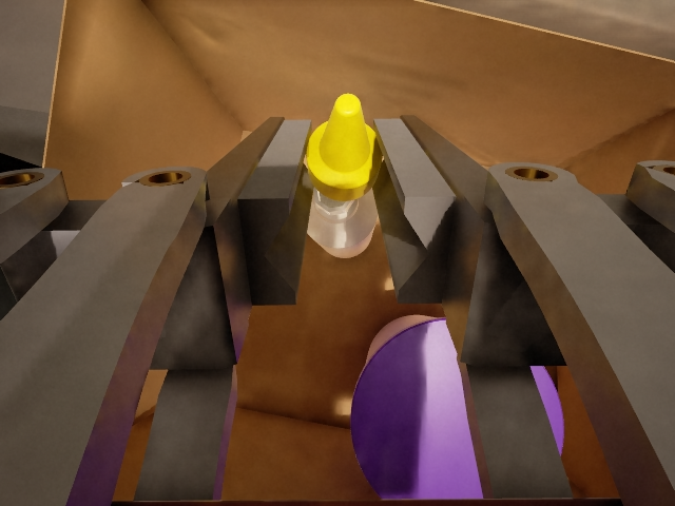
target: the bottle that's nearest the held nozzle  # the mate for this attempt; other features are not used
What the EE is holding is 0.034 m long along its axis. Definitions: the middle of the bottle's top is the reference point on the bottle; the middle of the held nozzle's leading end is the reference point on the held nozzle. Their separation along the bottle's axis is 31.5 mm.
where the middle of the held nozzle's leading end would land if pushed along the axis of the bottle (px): (346, 192)
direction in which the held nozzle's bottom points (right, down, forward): [-0.01, 0.19, 0.98]
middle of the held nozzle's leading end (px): (343, 168)
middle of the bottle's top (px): (333, 191)
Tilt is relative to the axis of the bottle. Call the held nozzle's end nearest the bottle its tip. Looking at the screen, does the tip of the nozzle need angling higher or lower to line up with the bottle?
Higher
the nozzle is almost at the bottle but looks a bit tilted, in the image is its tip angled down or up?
its tip is angled down.
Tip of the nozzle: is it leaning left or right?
Left.
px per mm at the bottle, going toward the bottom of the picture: 2.7
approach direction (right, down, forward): [0.06, 0.06, 1.00]
